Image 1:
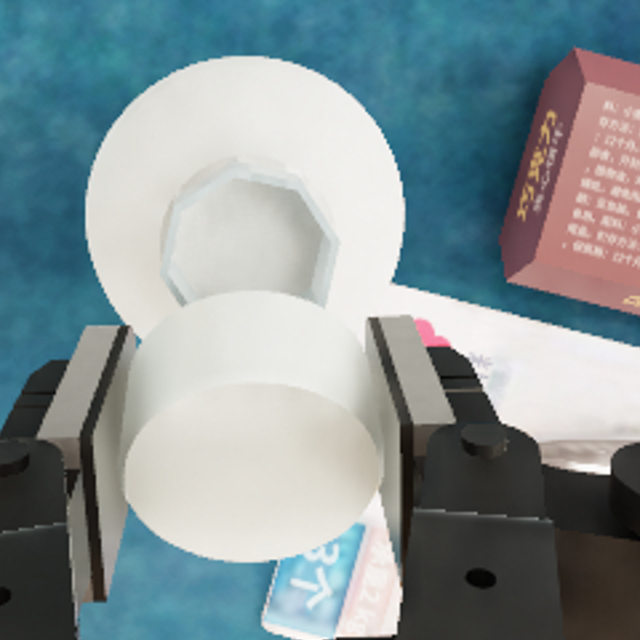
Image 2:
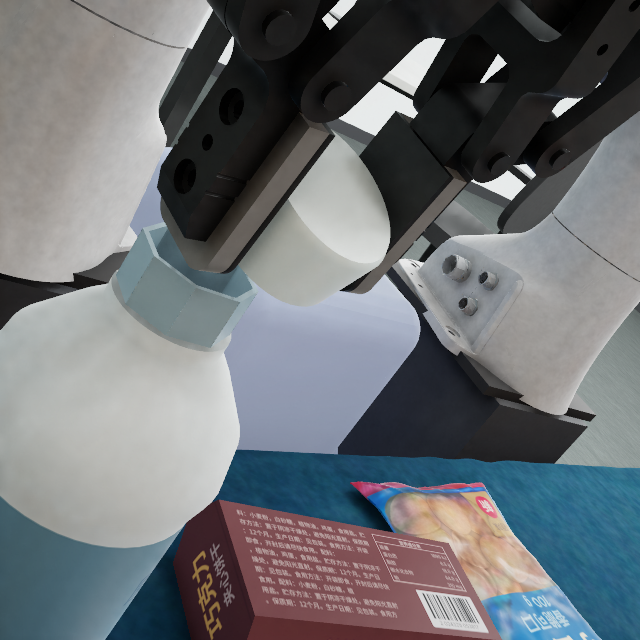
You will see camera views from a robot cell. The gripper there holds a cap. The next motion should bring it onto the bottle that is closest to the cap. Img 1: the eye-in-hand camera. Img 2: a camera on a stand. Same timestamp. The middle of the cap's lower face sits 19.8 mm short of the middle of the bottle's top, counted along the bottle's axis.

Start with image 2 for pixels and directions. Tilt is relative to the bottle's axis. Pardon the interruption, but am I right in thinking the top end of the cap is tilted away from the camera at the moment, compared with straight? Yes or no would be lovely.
No
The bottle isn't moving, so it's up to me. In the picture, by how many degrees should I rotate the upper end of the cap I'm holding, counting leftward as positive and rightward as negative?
17°
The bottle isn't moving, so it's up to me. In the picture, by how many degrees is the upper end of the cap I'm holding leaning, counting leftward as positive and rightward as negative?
-17°
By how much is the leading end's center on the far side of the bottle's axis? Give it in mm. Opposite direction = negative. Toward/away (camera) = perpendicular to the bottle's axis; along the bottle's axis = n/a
-11
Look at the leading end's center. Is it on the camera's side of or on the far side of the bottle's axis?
Camera's side
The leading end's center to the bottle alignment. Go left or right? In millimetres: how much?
11 mm left
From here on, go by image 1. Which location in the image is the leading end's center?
(250, 387)
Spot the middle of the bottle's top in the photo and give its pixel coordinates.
(249, 258)
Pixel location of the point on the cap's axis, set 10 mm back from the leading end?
(251, 437)
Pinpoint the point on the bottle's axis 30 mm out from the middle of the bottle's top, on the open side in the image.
(253, 300)
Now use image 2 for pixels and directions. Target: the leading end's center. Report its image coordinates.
(276, 230)
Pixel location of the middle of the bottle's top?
(201, 260)
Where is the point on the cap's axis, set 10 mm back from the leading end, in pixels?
(309, 207)
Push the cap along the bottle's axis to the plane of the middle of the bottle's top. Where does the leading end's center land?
(230, 301)
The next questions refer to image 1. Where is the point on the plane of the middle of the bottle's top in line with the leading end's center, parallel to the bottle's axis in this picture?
(247, 350)
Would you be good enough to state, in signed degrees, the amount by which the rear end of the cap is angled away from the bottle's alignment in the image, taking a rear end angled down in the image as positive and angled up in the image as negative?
+25°
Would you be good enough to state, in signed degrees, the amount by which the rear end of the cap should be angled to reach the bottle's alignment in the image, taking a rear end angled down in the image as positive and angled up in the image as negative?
-25°
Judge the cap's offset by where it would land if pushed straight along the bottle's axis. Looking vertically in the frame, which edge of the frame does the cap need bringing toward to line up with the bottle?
The top edge
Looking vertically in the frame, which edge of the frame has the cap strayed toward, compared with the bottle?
The bottom edge
